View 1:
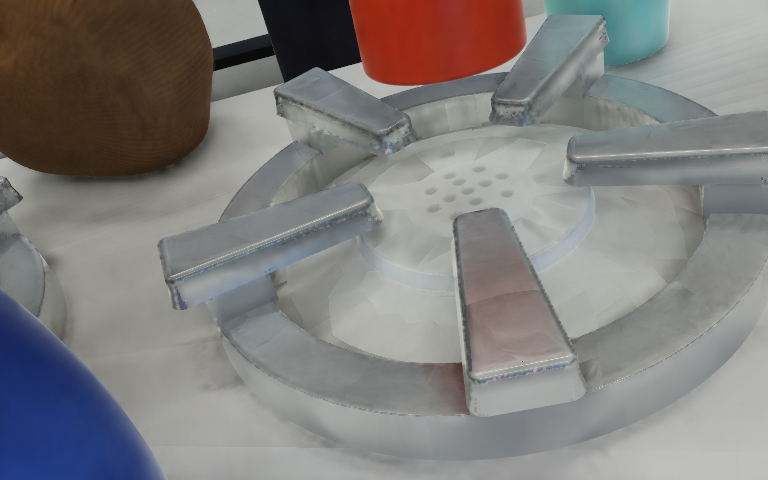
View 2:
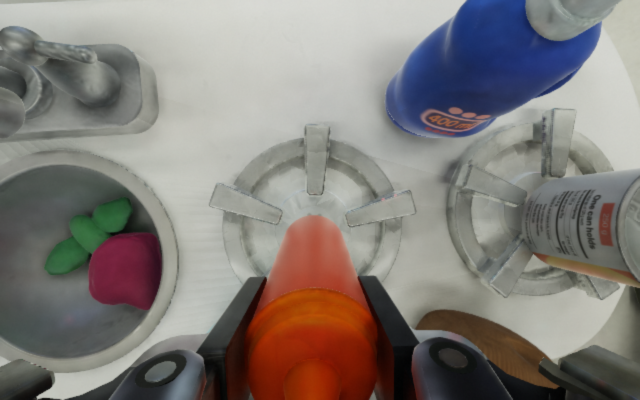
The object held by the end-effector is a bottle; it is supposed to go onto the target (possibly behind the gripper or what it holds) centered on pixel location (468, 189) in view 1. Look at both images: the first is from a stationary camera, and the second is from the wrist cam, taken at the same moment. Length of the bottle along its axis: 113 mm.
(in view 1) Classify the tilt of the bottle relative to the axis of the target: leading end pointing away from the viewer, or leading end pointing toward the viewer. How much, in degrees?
Toward, 6.4 degrees

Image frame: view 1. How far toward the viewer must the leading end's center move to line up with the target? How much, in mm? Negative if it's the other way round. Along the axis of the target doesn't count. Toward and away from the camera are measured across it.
5.0

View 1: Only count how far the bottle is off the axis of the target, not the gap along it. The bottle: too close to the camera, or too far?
Too far
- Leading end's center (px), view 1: [444, 57]
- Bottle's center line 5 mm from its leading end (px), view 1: [441, 34]
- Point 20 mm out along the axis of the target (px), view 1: [455, 114]
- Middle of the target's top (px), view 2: [313, 228]
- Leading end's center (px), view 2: [313, 244]
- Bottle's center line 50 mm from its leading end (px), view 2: [313, 284]
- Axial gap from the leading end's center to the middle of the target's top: 31.4 mm
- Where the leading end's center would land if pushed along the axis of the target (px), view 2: [313, 235]
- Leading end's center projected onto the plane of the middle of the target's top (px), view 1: [465, 178]
